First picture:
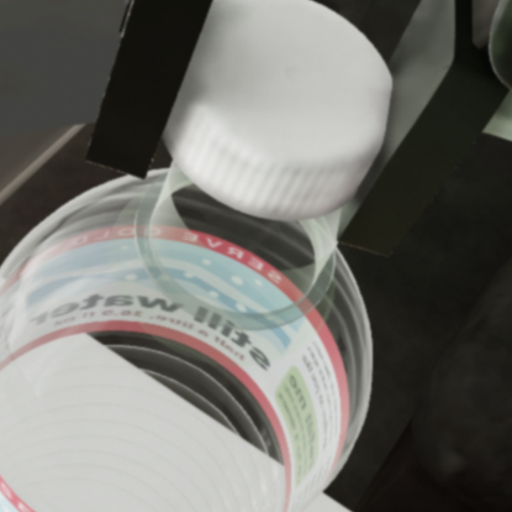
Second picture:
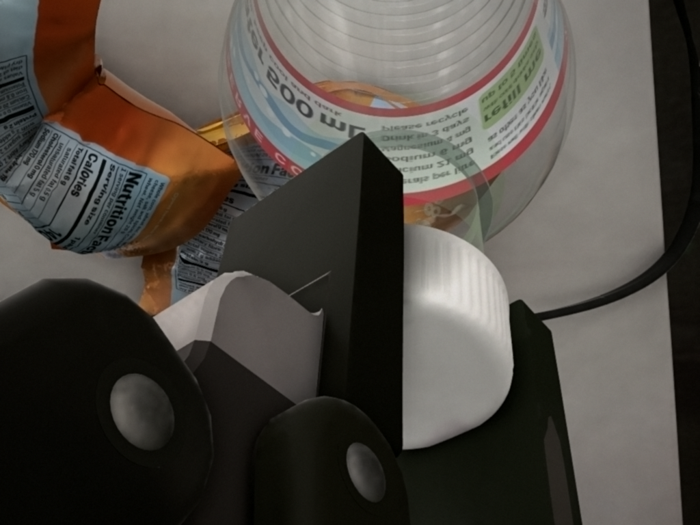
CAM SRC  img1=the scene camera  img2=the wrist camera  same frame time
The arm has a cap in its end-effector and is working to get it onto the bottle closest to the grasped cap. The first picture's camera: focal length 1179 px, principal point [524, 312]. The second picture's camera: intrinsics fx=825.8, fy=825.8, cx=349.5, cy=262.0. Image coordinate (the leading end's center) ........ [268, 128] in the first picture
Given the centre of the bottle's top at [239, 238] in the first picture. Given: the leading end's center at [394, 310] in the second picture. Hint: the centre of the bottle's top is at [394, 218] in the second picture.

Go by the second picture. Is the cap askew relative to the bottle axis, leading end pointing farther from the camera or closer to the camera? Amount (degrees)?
1 deg closer
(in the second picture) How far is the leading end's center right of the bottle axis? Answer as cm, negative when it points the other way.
0.0
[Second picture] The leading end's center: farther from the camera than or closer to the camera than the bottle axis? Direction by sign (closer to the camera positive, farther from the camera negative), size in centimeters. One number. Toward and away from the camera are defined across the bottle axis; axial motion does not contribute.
0.3
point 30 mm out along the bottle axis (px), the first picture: [303, 102]
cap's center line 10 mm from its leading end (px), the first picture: [291, 78]
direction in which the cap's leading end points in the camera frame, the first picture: [-0.44, 0.47, 0.77]
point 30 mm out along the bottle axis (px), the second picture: [396, 376]
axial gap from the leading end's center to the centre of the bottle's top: 2.2 cm
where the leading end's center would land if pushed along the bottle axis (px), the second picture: [393, 203]
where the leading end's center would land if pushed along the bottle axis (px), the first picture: [225, 224]
